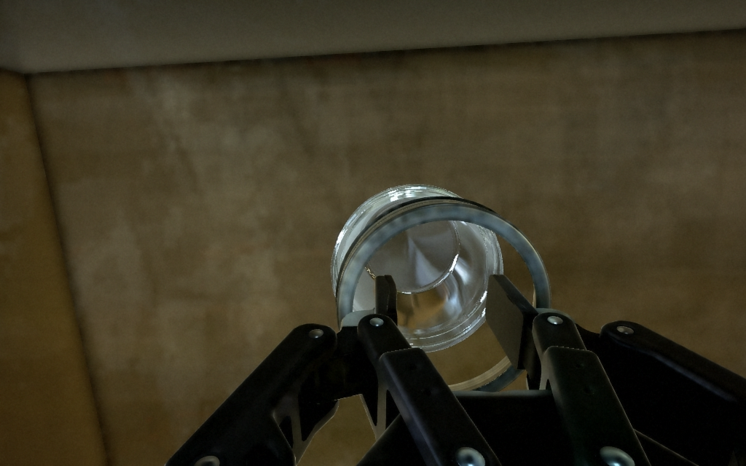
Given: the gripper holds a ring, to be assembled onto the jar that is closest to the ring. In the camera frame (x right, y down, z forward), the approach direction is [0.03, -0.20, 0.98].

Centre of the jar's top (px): [417, 275]
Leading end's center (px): [437, 297]
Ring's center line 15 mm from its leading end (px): [443, 309]
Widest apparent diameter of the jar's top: 172 px
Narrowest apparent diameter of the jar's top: 161 px
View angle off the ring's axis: 22.2°
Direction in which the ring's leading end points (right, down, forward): [-0.02, -0.18, 0.98]
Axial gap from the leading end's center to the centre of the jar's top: 20.3 mm
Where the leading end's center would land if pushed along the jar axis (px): [431, 281]
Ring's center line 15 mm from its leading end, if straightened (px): [442, 310]
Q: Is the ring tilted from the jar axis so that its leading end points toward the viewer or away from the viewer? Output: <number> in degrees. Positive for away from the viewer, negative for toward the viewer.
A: +0.4
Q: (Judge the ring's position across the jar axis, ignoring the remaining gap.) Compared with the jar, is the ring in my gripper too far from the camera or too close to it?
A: It's too far from the camera.
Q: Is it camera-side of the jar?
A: No.
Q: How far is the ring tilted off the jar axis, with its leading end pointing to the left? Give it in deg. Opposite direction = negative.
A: +3.2
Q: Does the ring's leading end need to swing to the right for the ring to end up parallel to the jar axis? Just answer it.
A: Yes
